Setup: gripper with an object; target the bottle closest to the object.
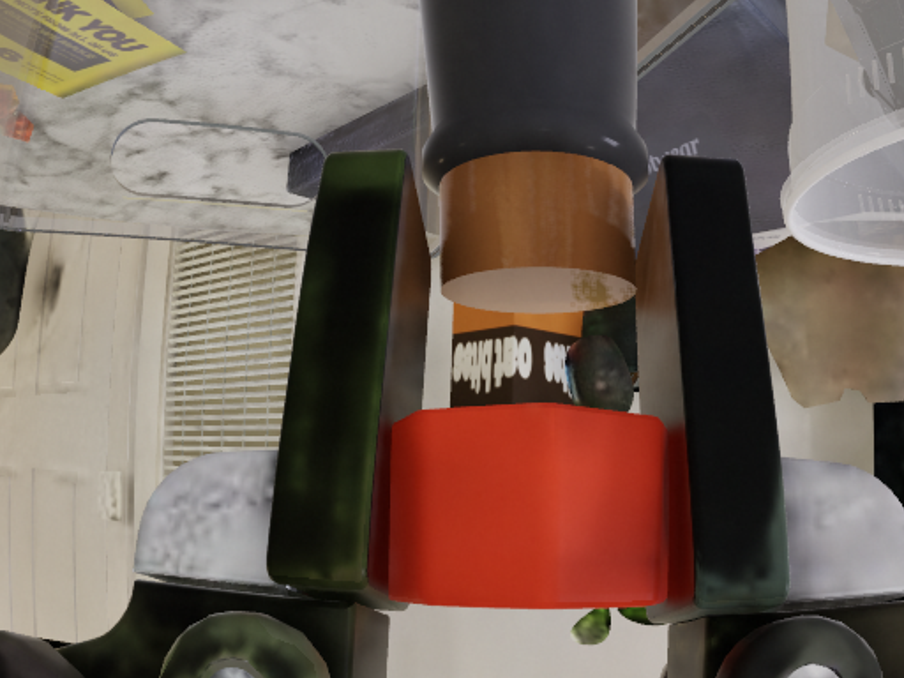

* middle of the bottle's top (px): [538, 293]
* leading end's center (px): [528, 434]
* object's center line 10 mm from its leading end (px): [527, 554]
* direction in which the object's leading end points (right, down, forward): [0.02, -0.96, 0.27]
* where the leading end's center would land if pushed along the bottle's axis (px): [529, 258]
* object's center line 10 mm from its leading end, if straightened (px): [527, 554]
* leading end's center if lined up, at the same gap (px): [538, 441]
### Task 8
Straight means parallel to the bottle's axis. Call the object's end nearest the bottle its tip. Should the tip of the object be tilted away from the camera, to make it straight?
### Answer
No
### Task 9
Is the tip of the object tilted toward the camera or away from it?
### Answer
away
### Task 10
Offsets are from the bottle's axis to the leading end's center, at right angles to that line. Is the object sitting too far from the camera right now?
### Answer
No
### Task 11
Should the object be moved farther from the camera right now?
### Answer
Yes
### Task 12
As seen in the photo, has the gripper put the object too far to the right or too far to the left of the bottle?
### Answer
It has put it too far to the left.
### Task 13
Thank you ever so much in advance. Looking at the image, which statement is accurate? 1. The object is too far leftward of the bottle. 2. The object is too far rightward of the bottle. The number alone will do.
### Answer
1
